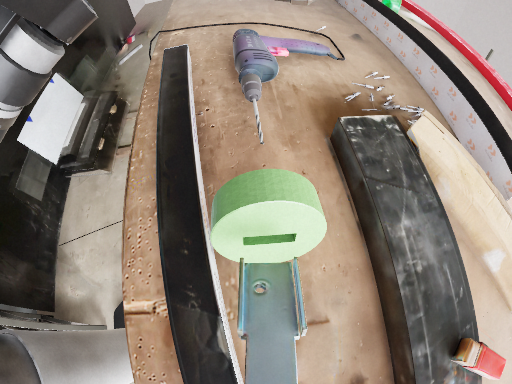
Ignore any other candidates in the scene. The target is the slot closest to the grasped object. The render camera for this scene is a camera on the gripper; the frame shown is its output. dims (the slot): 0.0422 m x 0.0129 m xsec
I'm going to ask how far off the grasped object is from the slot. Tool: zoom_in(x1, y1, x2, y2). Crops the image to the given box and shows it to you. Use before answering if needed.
zoom_in(140, 154, 370, 384)
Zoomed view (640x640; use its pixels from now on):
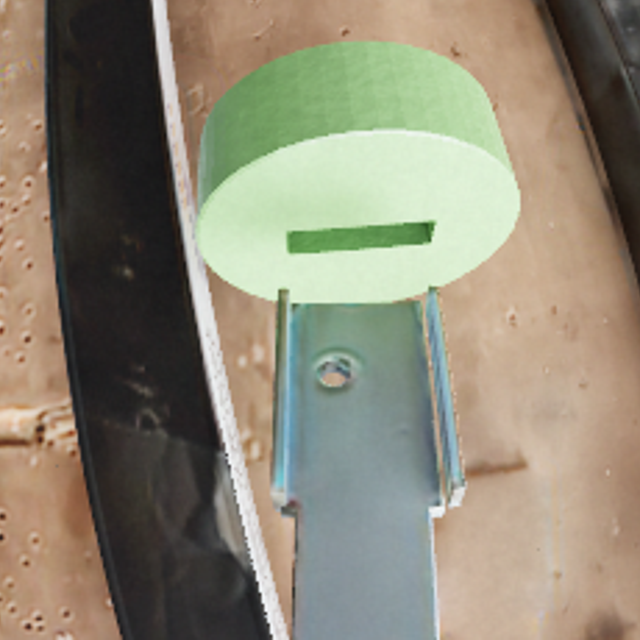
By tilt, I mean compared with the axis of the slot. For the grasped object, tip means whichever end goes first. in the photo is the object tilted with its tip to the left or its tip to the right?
right
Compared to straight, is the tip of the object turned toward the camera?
No
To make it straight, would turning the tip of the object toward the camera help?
Yes
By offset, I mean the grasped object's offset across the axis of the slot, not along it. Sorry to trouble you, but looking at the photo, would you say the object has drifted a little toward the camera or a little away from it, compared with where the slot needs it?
toward
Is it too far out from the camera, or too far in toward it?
Too far in toward the camera, 12 mm.
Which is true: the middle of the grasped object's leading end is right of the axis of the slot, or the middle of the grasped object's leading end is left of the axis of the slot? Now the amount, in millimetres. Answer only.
3 mm left
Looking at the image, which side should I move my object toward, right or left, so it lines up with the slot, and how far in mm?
Right, 3 mm
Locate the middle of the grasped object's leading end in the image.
(357, 297)
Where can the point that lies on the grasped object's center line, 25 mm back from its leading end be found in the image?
(360, 381)
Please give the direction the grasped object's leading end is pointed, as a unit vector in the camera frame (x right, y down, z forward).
[0.01, -0.55, 0.83]
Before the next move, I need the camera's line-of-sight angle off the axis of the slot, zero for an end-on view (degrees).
59
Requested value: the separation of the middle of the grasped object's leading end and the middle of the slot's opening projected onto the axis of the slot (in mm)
24
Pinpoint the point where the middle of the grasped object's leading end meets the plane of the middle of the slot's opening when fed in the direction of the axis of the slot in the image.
(347, 217)
